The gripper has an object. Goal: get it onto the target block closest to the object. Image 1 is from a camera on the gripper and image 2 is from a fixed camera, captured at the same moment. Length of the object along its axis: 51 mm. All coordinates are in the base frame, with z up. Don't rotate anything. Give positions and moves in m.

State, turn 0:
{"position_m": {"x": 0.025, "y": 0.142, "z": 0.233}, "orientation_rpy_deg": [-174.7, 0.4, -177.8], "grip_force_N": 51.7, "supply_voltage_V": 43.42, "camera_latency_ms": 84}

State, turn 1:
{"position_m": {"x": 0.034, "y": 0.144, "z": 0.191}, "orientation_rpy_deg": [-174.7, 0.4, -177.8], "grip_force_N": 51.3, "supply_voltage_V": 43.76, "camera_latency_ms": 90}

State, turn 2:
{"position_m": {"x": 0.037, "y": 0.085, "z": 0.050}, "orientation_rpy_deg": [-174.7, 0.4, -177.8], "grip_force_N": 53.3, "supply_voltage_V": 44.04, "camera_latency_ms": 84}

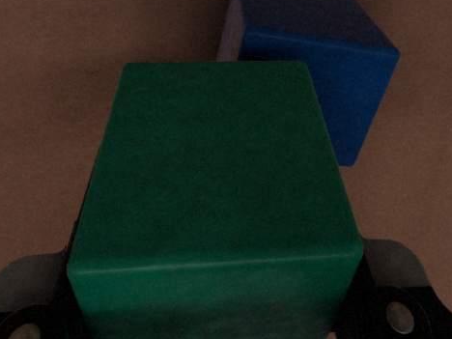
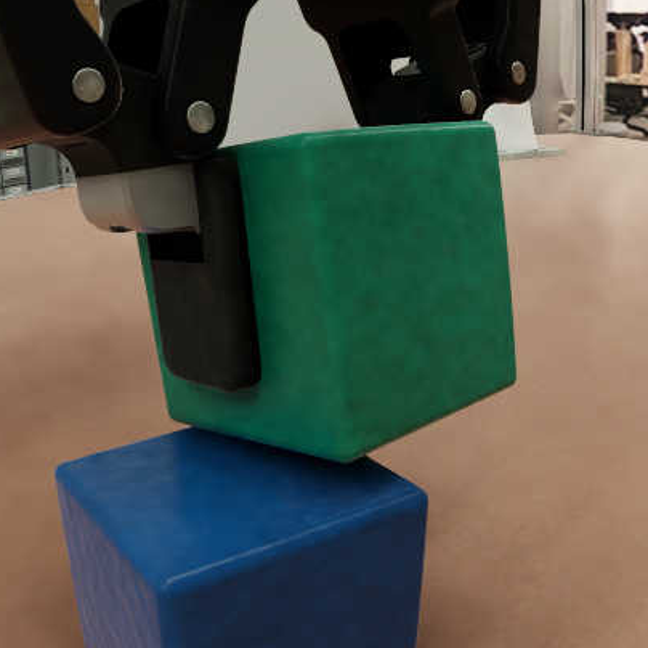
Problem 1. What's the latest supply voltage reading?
44.04 V
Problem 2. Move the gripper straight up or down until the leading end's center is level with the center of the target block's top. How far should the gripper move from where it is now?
{"x": 0.000, "y": 0.000, "z": -0.004}
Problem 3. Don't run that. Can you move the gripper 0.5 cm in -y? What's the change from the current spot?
{"x": 0.000, "y": -0.005, "z": 0.000}
